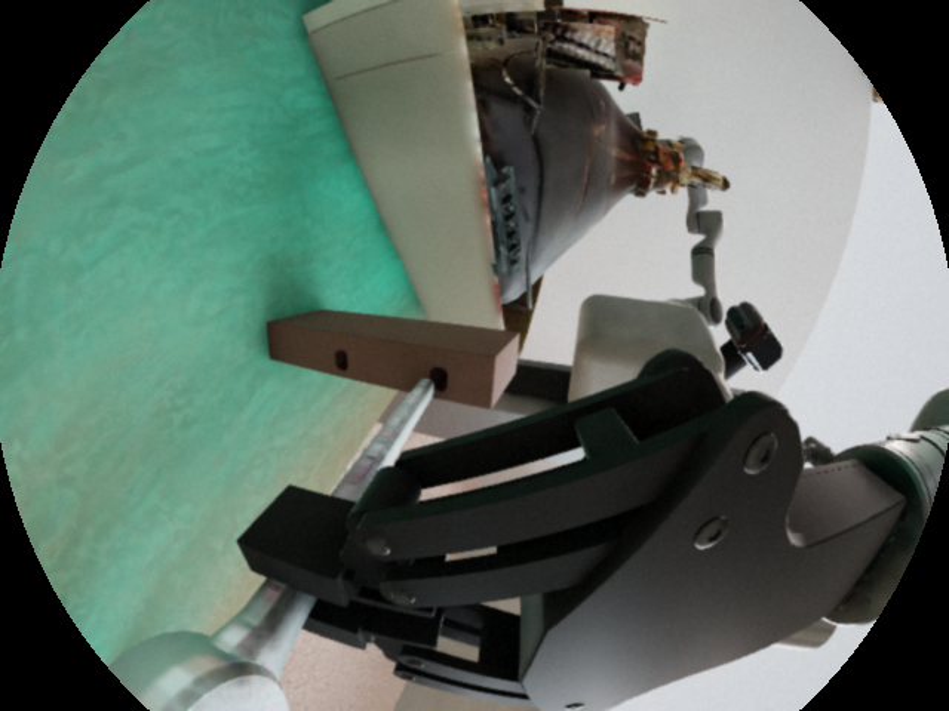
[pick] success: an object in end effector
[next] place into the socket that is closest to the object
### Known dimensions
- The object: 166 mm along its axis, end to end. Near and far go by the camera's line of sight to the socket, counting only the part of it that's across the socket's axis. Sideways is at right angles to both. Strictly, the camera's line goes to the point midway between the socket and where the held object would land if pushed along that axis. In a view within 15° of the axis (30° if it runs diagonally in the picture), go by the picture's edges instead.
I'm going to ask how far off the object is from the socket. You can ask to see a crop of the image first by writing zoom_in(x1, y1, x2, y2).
zoom_in(330, 300, 480, 450)
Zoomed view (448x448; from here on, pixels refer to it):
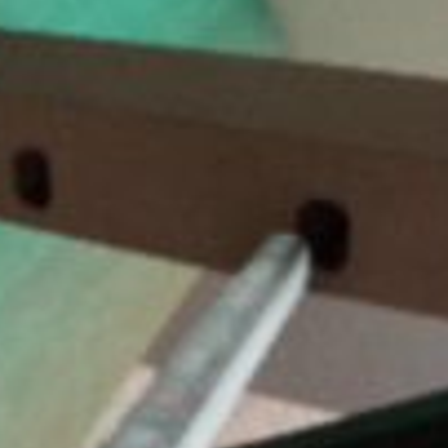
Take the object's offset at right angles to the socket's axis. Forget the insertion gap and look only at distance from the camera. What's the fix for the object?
Move it toward the camera.
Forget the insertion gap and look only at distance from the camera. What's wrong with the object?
Too far from the camera.
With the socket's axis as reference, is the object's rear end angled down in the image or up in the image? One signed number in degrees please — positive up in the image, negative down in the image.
-7
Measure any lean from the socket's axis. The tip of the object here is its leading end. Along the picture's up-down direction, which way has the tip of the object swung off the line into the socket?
Upward
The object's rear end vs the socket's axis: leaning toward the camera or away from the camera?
Toward
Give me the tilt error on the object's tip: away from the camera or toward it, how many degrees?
Away from the camera, 11°
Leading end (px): (287, 260)
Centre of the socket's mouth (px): (322, 235)
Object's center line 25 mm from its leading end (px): (245, 322)
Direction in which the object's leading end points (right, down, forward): [0.09, -0.24, 0.97]
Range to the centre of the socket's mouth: 15.5 cm
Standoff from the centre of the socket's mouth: 0.4 cm
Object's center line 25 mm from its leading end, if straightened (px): (207, 322)
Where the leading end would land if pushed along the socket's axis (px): (298, 252)
